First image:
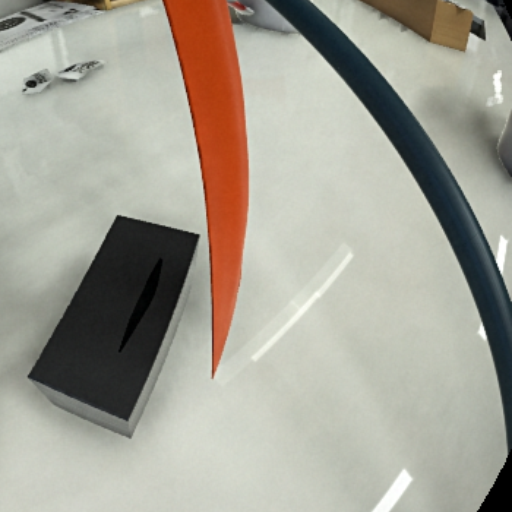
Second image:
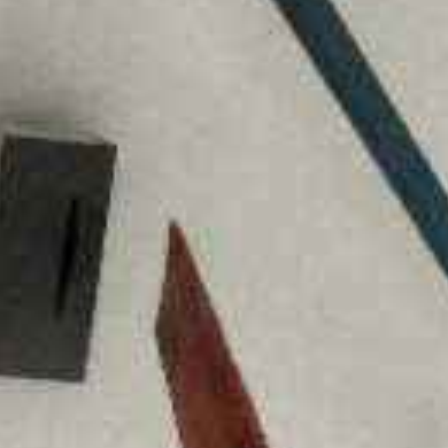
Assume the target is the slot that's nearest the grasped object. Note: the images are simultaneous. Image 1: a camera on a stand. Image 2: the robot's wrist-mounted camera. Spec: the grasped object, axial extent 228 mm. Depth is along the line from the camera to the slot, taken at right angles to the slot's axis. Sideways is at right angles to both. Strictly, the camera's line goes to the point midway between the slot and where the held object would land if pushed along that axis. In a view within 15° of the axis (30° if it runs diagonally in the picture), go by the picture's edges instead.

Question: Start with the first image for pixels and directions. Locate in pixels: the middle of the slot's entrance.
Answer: [144, 302]
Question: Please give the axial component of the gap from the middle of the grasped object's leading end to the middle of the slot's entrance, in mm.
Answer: 3 mm
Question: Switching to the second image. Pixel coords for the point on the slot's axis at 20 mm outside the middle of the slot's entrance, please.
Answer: [85, 277]
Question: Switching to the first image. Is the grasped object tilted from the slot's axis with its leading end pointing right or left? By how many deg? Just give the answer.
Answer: right, 10 deg
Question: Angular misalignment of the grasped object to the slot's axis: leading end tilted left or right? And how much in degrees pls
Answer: right, 10 deg
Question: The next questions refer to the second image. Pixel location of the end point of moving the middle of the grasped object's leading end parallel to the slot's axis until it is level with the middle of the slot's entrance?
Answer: [160, 272]
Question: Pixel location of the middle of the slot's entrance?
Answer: [67, 259]
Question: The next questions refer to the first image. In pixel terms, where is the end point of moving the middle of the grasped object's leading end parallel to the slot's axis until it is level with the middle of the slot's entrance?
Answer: [226, 331]
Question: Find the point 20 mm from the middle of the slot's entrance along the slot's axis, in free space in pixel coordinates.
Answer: [142, 250]
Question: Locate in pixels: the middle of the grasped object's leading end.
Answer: [229, 325]
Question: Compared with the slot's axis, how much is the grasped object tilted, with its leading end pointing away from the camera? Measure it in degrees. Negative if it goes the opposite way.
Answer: -1
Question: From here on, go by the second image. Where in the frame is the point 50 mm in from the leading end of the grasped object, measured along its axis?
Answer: [179, 322]
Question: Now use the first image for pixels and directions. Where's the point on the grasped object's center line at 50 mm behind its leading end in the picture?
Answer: [222, 111]
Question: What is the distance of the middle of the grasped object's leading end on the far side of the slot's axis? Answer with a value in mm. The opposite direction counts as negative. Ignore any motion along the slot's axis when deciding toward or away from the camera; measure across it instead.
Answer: -3
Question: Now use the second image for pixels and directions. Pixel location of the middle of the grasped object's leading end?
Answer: [163, 275]
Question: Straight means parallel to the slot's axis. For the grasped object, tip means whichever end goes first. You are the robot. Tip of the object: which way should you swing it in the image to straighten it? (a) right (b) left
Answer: b
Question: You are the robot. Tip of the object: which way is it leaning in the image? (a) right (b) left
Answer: a
